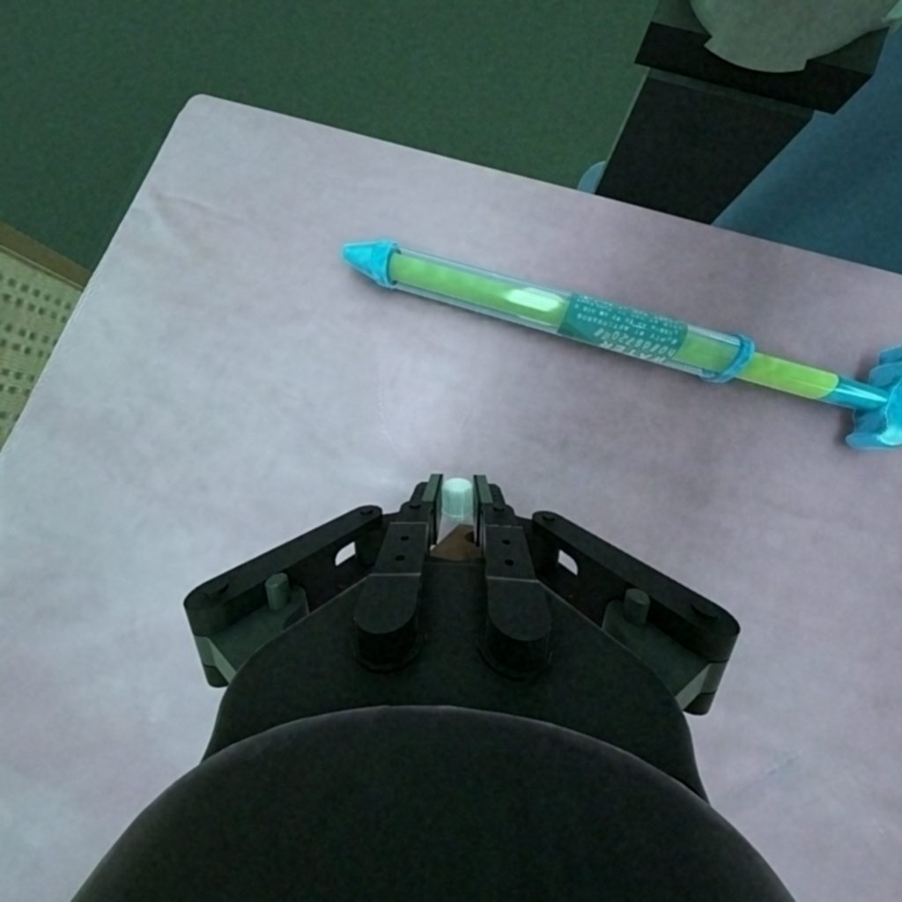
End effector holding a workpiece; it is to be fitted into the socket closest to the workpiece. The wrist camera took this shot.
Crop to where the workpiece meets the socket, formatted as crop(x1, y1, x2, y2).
crop(380, 420, 530, 570)
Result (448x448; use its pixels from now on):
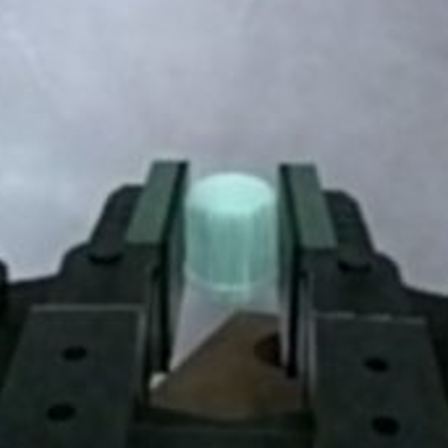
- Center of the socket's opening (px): (301, 348)
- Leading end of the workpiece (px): (232, 274)
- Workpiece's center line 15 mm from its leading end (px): (230, 200)
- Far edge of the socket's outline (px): (299, 328)
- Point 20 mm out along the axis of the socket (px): (298, 244)
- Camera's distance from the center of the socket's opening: 16.1 cm
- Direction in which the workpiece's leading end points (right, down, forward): [0.03, 0.93, 0.36]
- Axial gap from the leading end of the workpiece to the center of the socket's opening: 16 mm
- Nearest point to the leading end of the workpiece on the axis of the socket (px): (298, 266)
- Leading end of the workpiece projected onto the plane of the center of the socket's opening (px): (236, 357)
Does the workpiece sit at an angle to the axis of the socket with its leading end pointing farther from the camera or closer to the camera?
Farther
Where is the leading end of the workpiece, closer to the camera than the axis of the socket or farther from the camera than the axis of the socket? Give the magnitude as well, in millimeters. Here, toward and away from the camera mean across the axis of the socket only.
Closer, 3 mm
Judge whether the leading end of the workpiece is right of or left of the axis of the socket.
Left
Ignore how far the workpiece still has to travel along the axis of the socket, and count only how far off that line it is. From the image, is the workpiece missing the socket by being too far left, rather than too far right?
Yes
